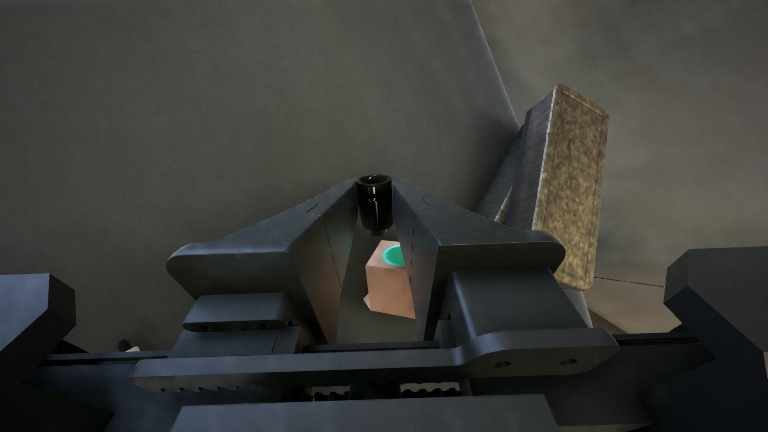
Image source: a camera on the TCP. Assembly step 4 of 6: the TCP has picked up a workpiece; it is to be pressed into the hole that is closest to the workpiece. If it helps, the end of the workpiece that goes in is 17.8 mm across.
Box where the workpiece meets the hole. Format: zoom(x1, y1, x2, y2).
zoom(300, 170, 450, 320)
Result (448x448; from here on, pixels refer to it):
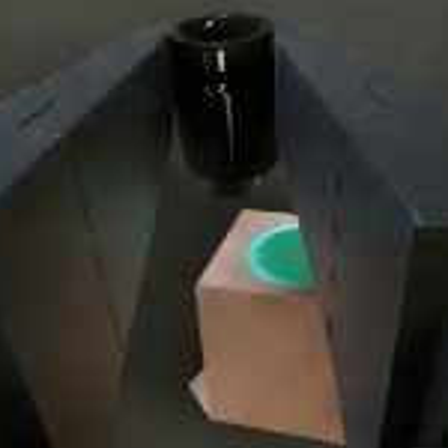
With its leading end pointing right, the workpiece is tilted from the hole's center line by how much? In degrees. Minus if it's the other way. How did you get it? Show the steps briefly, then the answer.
Leading end at [233, 185]
20 mm back along its center line: [225, 81]
If it were straight, that would be at [224, 80]
The difference has a component of 1.0 px right
At about 5.94 px/mm, that's 1.0 / 5.94 = 0.2 mm
Its back end leans asin(0.2 / 20) = 1° that way, so its leading end points left
Answer: -1
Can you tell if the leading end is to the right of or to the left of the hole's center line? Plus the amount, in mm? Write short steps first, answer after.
Leading end at [233, 185], hole at [304, 252]
Gap along the axis ≈ 16.8 mm
Pushed straight in, it lands at [240, 264]
Its miss has a component of 64.1 px left
Scale that way ≈ 5.25 px/mm
Offset = 64.1 / 5.25 = 12.2 mm
Answer: Left, 12.2 mm
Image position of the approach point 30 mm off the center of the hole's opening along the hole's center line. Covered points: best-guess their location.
[297, 107]
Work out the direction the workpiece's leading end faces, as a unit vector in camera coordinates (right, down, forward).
[0.06, 0.90, 0.42]
